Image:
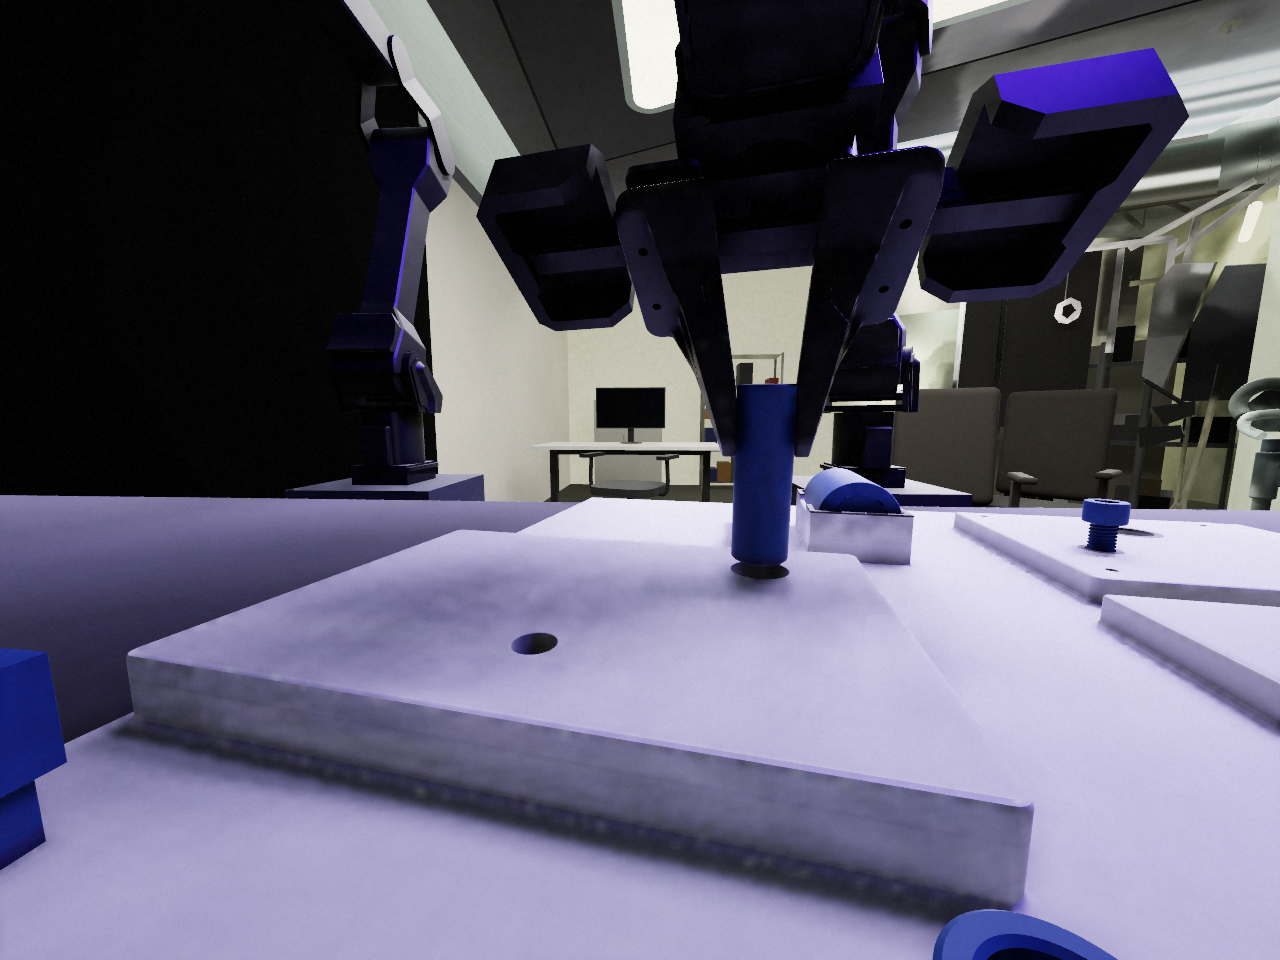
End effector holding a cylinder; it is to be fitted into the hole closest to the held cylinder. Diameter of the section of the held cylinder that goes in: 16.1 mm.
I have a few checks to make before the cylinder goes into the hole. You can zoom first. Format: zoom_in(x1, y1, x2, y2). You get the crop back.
zoom_in(620, 410, 880, 670)
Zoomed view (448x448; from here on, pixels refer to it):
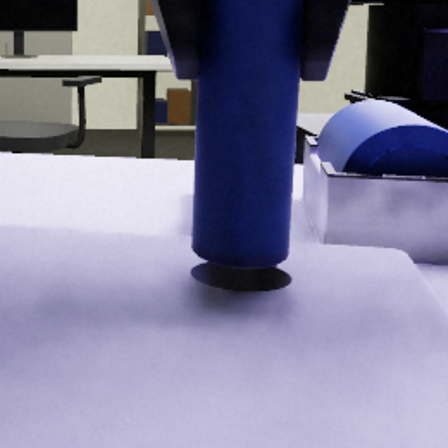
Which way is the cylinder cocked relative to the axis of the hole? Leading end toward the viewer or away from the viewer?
away
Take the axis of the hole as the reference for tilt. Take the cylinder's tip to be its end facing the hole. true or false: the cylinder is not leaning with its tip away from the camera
false
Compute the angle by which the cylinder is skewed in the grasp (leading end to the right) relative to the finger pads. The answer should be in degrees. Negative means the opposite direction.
-2
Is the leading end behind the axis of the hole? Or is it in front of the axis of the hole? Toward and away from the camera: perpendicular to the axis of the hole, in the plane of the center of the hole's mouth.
in front
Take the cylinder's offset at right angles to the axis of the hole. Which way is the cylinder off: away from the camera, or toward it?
toward
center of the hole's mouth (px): (240, 274)
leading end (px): (239, 251)
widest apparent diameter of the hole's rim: 101 px
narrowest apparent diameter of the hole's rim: 29 px
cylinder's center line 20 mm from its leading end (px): (244, 137)
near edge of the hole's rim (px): (239, 290)
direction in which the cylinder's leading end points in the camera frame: [0.01, 0.98, 0.21]
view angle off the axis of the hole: 72°
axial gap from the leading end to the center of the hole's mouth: 4.4 mm
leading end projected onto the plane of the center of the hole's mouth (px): (238, 277)
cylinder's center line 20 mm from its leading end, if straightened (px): (243, 135)
